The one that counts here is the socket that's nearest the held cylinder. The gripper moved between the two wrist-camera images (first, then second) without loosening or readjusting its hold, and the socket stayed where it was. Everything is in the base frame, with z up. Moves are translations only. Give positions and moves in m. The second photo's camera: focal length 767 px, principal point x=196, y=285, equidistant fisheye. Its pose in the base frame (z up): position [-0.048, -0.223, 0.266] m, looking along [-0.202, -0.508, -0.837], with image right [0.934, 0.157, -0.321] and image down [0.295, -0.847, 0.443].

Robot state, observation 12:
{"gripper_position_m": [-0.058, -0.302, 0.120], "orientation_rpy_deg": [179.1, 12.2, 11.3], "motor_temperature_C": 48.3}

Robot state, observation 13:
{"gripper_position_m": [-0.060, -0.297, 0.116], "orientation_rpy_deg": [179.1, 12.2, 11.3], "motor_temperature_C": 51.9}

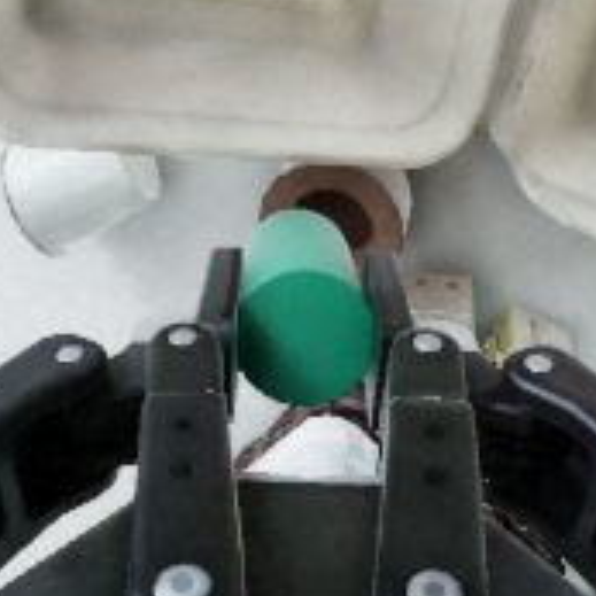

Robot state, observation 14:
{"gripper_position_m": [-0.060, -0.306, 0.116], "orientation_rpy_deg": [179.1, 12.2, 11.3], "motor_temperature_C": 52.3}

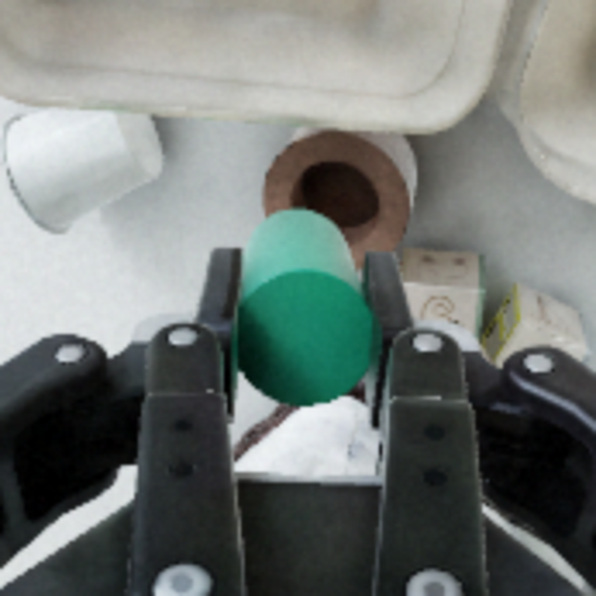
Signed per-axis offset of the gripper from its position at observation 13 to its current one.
[0.000, -0.009, 0.000]
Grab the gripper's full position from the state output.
[-0.060, -0.306, 0.116]
